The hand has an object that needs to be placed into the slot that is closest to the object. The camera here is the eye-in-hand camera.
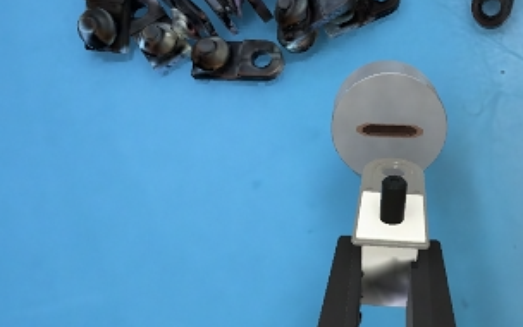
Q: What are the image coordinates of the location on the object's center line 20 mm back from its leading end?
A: [392, 195]
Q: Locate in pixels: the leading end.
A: [394, 159]
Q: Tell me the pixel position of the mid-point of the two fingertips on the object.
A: [387, 262]
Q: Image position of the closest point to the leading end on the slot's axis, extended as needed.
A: [394, 160]
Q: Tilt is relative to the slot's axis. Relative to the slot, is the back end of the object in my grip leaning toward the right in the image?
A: No
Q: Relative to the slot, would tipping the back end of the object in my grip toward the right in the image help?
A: Yes
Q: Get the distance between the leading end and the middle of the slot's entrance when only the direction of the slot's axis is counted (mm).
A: 23.1
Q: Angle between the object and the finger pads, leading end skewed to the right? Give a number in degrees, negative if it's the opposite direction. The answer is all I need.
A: 1.4
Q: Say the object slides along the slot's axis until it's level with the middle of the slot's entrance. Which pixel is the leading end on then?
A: [389, 130]
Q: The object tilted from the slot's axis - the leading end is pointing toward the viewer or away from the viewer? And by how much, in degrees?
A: 1.1° toward
